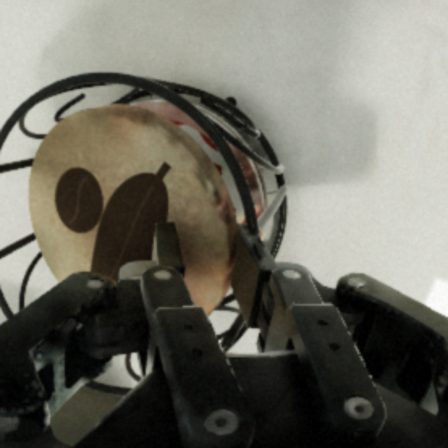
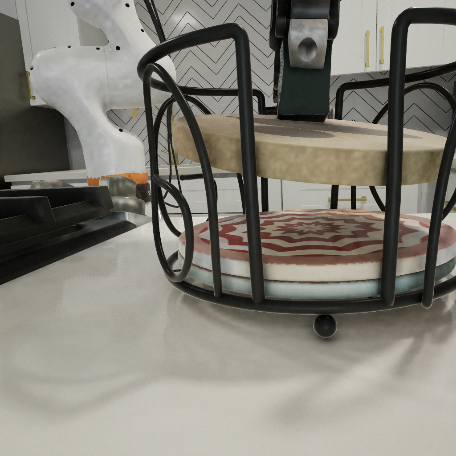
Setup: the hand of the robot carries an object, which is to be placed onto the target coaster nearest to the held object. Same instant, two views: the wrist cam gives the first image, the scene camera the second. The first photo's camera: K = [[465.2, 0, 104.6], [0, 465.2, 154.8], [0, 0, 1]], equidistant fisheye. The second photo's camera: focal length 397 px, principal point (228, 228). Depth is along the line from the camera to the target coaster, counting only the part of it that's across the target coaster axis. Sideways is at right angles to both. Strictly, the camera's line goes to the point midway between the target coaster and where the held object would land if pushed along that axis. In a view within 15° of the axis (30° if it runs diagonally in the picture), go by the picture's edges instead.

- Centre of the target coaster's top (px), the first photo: (154, 210)
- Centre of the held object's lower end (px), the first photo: (127, 223)
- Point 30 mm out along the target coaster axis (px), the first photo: (126, 227)
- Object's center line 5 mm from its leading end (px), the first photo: (120, 227)
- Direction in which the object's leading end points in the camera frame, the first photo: [0.62, -0.22, 0.76]
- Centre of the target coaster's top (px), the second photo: (309, 227)
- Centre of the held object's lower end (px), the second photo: (305, 152)
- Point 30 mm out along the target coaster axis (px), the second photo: (308, 149)
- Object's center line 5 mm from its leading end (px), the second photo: (307, 139)
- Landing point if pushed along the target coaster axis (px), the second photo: (306, 227)
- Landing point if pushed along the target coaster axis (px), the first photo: (154, 208)
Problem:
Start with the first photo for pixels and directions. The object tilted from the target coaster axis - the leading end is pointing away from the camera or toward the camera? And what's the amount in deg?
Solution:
Toward, 12 degrees
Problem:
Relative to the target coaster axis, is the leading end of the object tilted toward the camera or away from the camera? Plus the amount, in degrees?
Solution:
Toward, 12 degrees
